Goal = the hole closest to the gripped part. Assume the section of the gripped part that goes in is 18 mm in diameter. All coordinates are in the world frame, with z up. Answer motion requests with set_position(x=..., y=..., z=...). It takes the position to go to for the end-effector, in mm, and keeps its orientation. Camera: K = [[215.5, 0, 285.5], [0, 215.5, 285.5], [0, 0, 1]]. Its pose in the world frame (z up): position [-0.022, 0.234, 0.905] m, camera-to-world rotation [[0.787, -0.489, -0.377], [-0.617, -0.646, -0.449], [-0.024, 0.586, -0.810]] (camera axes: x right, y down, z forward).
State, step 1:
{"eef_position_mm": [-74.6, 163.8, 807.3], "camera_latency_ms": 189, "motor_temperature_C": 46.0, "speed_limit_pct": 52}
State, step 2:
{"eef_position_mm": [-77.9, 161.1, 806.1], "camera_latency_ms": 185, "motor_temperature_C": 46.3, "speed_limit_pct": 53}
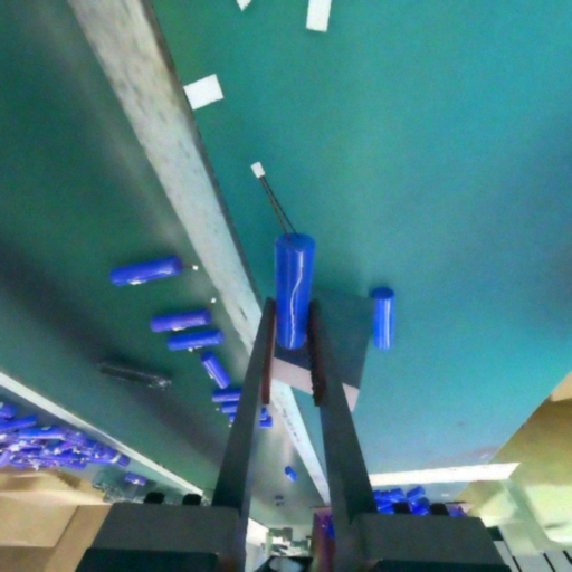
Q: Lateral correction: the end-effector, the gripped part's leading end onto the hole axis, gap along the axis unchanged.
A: set_position(x=-75.9, y=159.7, z=806.2)
